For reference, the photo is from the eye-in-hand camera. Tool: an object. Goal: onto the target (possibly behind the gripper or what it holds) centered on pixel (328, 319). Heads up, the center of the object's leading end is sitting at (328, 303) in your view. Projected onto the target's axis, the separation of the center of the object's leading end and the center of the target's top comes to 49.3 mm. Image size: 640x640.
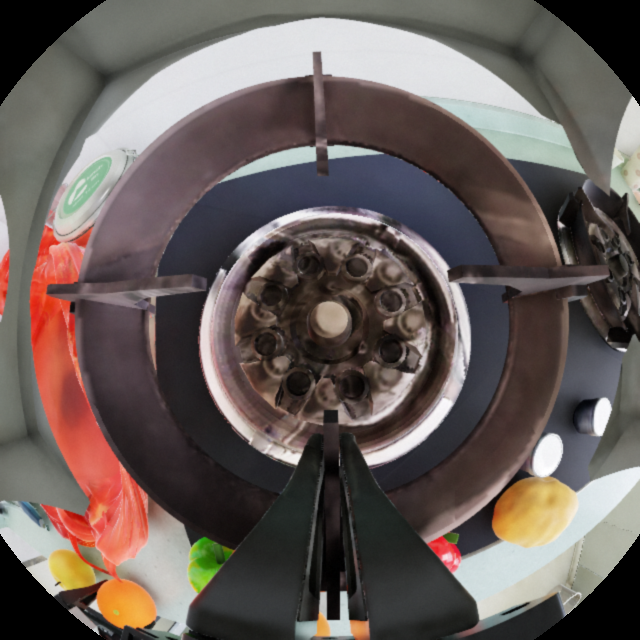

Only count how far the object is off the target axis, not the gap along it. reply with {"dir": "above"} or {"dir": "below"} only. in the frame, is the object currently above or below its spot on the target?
{"dir": "below"}
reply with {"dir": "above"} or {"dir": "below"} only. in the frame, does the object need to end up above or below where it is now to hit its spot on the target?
{"dir": "above"}
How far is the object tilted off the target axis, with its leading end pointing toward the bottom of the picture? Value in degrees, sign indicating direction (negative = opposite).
-6
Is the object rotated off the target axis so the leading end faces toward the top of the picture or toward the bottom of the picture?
Up
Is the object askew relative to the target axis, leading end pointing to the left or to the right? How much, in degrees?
1 degree left
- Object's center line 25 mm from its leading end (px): (327, 290)
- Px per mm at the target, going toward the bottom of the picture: 1.4
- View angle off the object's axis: 13 degrees
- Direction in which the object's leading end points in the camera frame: [0.04, 0.15, 0.99]
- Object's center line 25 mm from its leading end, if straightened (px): (326, 284)
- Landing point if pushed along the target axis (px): (330, 325)
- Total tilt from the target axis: 6 degrees
